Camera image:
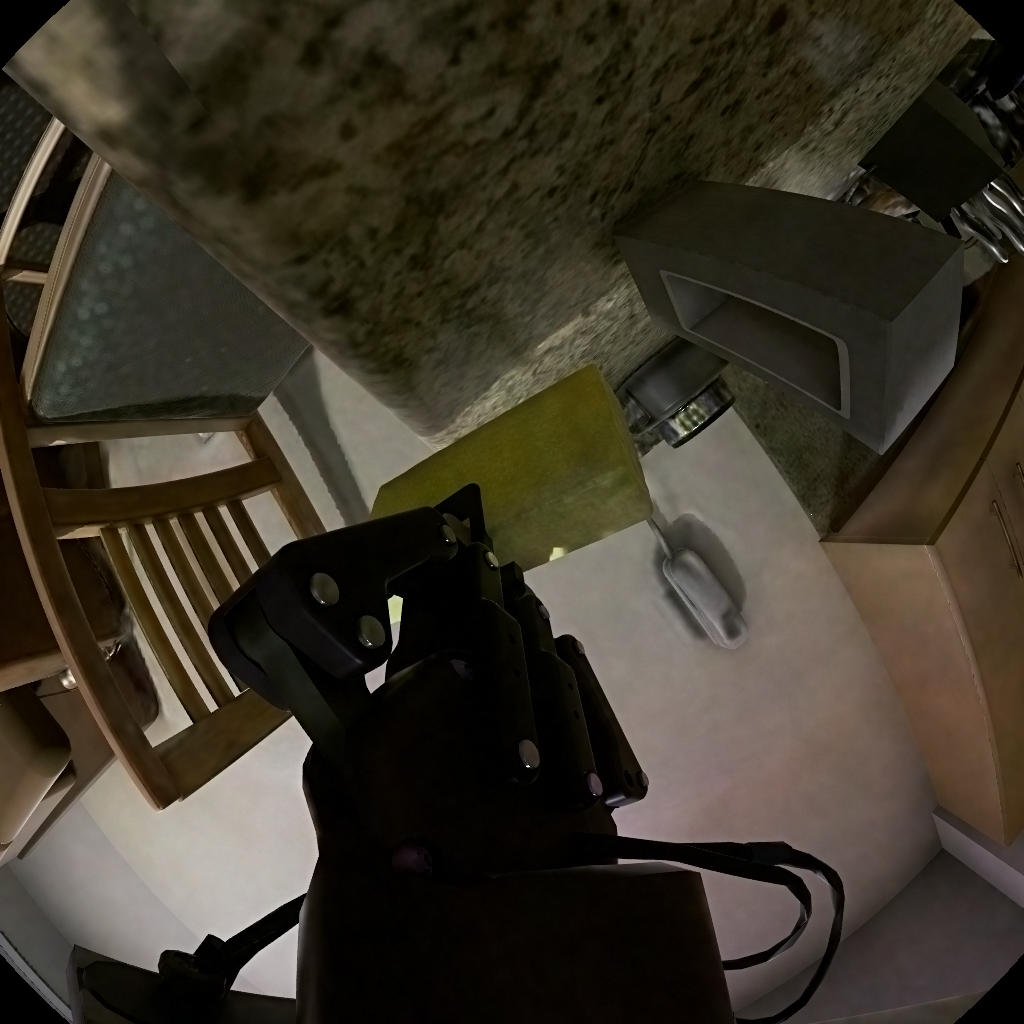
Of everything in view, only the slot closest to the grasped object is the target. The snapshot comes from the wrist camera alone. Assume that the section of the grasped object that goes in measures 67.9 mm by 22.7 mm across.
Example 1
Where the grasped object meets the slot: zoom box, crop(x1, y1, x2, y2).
crop(260, 170, 880, 790)
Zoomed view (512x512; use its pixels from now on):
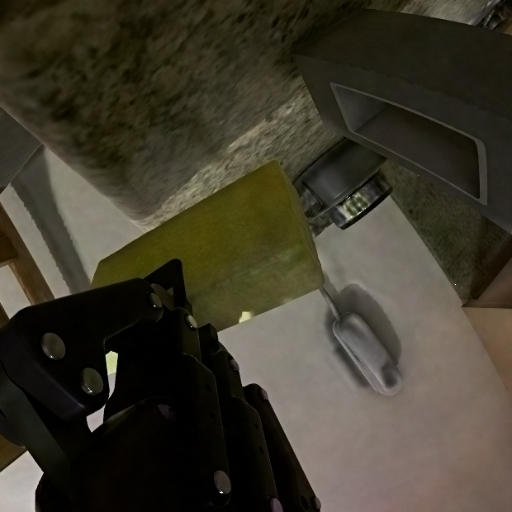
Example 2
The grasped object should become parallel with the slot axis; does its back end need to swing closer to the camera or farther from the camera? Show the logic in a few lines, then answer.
If it were straight, the grasped object would be seen about 78° from end-on
It's seen about 96° from end-on
Its back end leans 96 - 78 = 18° farther from the camera, so its leading end points closer to the camera
Final answer: closer
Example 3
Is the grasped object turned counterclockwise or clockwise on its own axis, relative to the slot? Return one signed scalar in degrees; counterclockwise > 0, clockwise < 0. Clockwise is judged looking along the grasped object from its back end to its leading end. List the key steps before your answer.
Across its leading end, its midline runs from (288,191) to (311,230)
Matched to the slot, that would run from (288,194) to (310,227)
So it's rolled about 9° counterclockwise
Final answer: 9
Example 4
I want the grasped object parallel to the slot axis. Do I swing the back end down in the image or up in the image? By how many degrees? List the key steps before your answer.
Leading end at (300,211)
50 mm back along its center line: (199,262)
If it were straight, that would be at (204,288)
The difference has a component of 24.8 px up in the image
At about 2.35 px/mm, that's 24.8 / 2.35 = 10.6 mm
Its back end leans asin(10.6 / 50) = 12° that way, so its leading end points down in the image
Final answer: 12 deg down
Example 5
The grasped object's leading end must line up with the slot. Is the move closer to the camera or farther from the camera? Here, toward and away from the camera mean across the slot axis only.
closer
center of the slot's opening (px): (403,133)
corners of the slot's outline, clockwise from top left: (334,84), (477,141), (479,200), (352,131)
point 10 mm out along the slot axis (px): (386,147)
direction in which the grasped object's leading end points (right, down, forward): [0.83, -0.40, -0.40]
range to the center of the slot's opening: 15.4 cm
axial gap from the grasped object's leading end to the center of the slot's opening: 46.6 mm
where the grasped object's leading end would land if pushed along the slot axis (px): (379,147)
